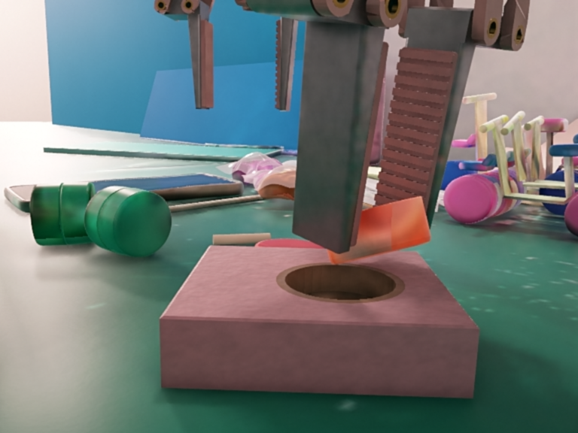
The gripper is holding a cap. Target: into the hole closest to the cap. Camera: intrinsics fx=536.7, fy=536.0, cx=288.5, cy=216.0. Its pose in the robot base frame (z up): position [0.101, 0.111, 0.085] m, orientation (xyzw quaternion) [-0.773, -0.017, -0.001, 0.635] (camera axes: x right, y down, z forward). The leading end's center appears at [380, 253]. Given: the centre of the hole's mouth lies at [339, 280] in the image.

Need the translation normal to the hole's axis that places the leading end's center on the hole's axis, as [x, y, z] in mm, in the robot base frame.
[-13.2, -6.6, 0.0]

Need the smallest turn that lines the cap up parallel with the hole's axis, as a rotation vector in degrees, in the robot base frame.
[16, 15, 0]

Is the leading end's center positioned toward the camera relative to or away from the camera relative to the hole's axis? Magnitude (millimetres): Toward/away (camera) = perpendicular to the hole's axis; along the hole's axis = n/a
away, 8 mm

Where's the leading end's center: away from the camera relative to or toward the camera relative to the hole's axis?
away

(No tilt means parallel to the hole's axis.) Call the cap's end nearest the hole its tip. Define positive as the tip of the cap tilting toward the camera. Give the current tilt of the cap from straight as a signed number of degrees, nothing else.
15

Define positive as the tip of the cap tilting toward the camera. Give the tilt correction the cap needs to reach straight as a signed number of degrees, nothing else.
-15

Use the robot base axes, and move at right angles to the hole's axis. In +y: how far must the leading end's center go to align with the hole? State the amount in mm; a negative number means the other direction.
-7

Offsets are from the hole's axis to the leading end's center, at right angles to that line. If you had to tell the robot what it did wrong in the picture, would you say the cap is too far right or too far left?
I'd say it's too far right.
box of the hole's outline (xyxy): [284, 264, 395, 299]
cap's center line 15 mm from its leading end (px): [369, 207]
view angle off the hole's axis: 72°
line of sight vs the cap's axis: 89°
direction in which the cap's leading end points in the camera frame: [0.23, 0.97, -0.09]
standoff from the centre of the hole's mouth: 7 mm
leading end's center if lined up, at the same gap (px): [340, 258]
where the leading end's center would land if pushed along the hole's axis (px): [379, 275]
